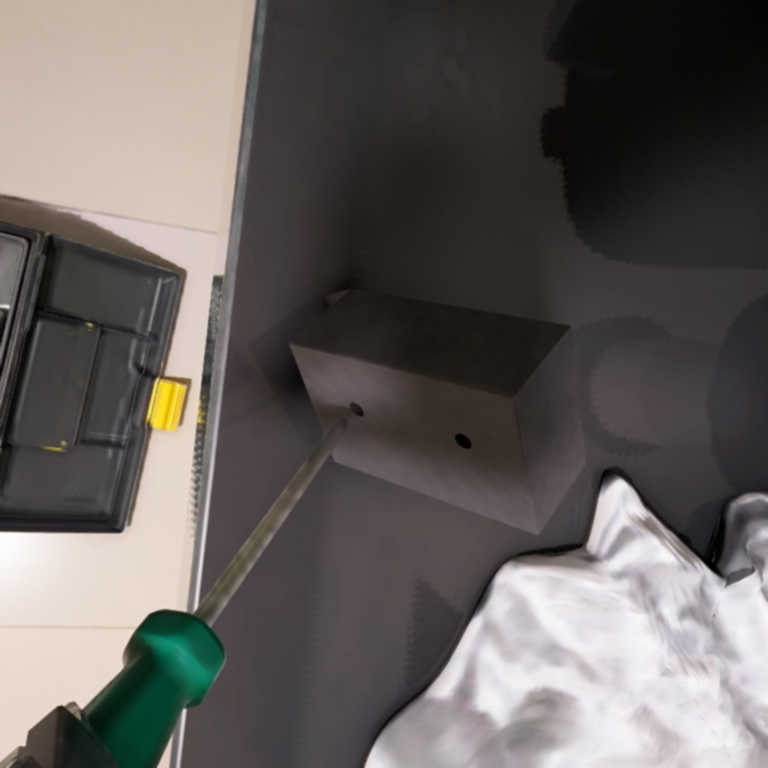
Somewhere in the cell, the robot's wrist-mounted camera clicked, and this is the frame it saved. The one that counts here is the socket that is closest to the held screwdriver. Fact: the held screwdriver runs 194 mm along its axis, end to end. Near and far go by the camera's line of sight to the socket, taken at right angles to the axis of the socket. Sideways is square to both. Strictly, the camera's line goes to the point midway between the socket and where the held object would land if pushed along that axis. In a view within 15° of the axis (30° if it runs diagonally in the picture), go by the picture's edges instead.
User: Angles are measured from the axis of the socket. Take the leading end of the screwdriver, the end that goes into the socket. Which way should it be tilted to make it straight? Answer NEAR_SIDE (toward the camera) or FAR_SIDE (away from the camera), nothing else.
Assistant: NEAR_SIDE
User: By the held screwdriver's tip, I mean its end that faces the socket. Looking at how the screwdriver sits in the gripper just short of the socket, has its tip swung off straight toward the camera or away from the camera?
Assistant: Its tip has swung 27.6° away from the camera.
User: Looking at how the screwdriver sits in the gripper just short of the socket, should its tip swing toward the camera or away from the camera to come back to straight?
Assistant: Its tip should swing 27.6° toward the camera.
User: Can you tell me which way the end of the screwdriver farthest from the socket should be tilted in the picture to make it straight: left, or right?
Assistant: Left
